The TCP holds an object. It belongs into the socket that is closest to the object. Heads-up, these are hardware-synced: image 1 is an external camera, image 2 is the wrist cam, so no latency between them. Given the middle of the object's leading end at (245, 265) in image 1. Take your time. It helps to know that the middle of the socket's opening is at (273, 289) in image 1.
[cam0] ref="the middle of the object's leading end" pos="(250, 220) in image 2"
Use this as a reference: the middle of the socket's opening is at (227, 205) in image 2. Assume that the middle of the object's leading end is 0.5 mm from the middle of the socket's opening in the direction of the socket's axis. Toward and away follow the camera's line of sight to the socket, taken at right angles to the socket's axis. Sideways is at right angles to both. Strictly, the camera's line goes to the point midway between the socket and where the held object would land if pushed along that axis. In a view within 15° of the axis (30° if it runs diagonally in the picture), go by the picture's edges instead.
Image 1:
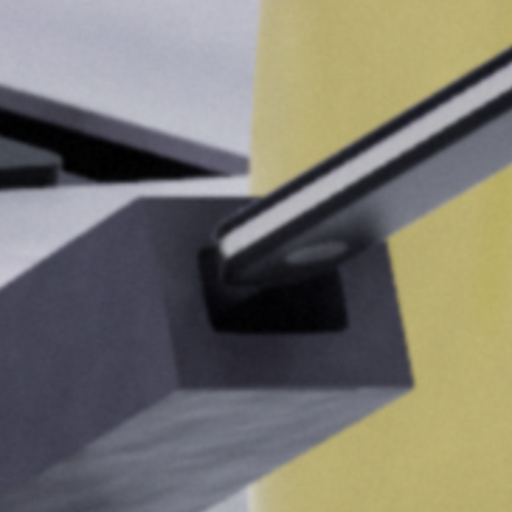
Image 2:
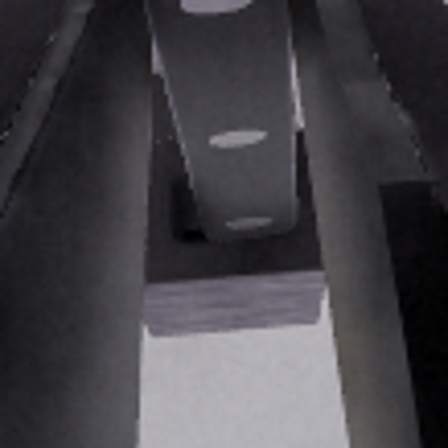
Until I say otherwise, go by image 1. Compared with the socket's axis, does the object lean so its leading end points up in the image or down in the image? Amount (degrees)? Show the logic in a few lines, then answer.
Leading end at (245, 265)
30 mm back along its center line: (408, 167)
If it were straight, that would be at (404, 164)
The difference has a component of 4.7 px down in the image
At about 10.31 px/mm, that's 4.7 / 10.31 = 0.5 mm
Its tail end leans asin(0.5 / 30) = 1° that way, so its leading end points up in the image
Answer: 1° up
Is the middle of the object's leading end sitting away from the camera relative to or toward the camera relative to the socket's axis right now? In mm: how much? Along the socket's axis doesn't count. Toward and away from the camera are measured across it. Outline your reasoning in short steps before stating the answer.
Leading end at (245, 265), socket at (273, 289)
Gap along the axis ≈ 0.5 mm
Pushed straight in, it lands at (243, 266)
Its miss has a component of 12.8 px toward the camera
Scale that way ≈ 7.9 px/mm
Offset = 12.8 / 7.9 = 1.6 mm
Answer: 1.6 mm toward
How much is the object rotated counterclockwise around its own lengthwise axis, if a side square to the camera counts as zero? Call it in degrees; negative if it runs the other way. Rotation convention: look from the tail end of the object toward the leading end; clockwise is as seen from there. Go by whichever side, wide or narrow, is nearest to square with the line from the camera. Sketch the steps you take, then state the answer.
Across its leading end, its midline runs from (240, 238) to (251, 291)
Square to the camera, that would run from (231, 241) to (260, 288)
So it's rolled about 23° clockwise
Answer: -23
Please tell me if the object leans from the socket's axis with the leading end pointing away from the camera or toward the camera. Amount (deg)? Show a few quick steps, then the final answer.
If it were straight, the object would be seen about 37° from end-on
It's seen about 38° from end-on
Its tail end leans 38 - 37 = 1° away from the camera, so its leading end points toward the camera
Answer: 1° toward
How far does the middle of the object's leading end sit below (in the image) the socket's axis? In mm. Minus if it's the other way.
-3.6
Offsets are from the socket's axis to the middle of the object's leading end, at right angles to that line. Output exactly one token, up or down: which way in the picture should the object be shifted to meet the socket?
down
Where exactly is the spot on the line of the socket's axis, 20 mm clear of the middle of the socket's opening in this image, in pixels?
(378, 224)
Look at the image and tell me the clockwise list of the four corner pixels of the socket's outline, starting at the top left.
(194, 245), (334, 245), (351, 333), (210, 334)
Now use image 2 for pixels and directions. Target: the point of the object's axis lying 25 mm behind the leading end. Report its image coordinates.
(244, 180)
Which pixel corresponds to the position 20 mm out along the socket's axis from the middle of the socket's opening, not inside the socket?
(223, 174)
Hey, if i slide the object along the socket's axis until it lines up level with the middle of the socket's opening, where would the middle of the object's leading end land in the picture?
(250, 221)
